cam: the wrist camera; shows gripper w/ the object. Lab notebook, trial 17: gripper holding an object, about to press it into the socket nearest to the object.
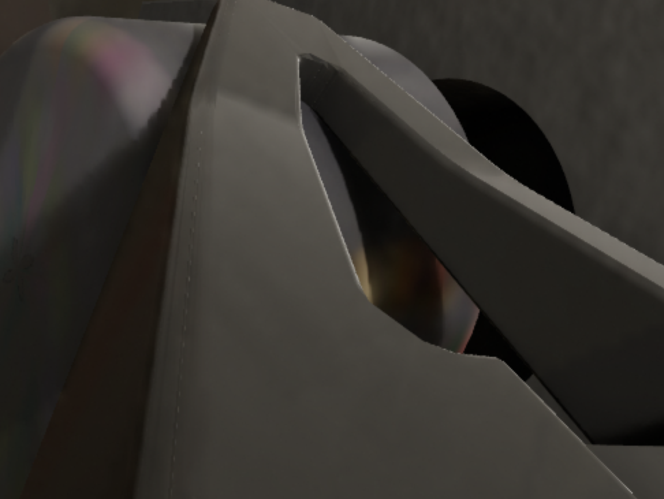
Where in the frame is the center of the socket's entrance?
[437, 229]
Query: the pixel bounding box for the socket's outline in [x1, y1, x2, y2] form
[327, 78, 577, 410]
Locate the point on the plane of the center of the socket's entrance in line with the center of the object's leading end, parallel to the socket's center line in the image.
[450, 227]
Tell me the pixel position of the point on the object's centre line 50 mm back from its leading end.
[22, 267]
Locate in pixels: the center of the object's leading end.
[334, 212]
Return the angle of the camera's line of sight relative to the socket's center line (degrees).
35 degrees
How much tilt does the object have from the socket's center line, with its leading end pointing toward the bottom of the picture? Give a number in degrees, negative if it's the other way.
-11
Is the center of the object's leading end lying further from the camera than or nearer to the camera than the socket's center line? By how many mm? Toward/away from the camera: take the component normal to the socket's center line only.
nearer, 3 mm
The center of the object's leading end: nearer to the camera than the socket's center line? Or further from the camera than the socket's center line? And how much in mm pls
nearer, 3 mm
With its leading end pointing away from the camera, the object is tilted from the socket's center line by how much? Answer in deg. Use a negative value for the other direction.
2
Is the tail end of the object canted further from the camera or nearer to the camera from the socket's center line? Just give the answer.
nearer
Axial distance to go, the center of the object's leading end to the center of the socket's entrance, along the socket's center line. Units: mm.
32 mm
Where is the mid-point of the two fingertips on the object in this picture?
[167, 166]
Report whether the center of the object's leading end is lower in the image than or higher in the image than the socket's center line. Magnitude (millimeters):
higher, 1 mm
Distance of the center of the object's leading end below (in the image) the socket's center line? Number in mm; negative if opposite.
-1
